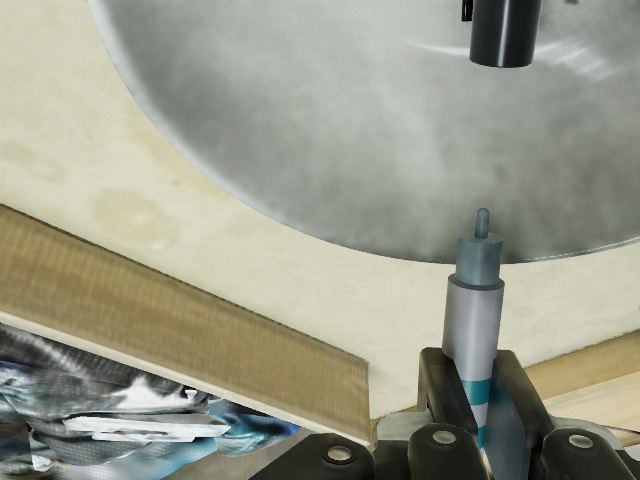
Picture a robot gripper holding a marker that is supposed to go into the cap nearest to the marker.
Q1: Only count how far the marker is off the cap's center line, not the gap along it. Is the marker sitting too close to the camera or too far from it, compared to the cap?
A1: Too close
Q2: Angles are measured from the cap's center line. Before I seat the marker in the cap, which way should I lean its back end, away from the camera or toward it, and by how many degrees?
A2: Away from the camera, by 10 degrees.
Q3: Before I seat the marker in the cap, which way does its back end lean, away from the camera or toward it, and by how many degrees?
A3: Toward the camera, by 10 degrees.
